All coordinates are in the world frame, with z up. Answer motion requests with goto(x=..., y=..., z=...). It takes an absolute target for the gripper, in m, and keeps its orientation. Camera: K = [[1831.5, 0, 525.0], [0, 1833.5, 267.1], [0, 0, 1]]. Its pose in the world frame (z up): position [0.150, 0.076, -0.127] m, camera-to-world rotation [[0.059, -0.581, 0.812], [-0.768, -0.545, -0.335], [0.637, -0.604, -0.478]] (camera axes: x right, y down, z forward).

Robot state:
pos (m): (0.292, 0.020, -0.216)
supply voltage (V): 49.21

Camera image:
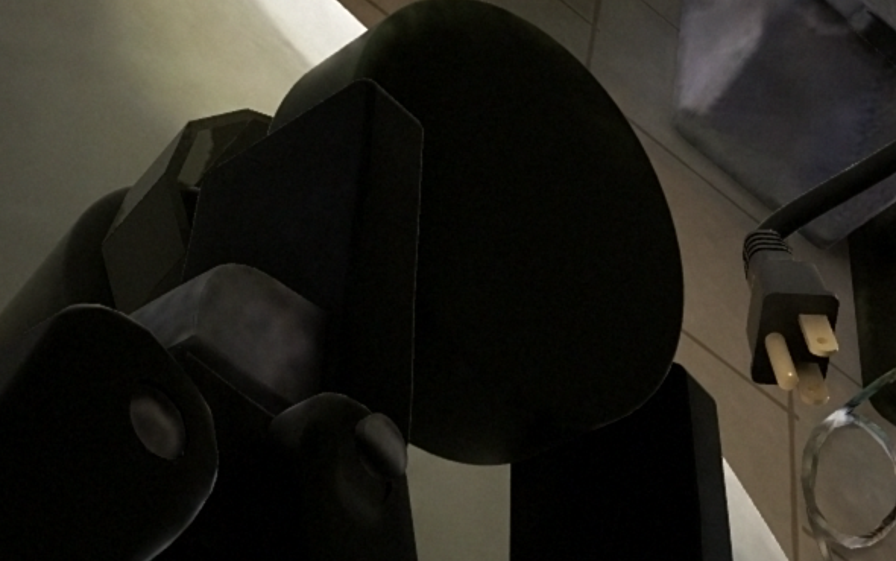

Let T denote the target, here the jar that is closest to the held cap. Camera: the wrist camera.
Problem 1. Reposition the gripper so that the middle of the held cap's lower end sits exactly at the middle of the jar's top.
goto(x=0.293, y=0.028, z=-0.224)
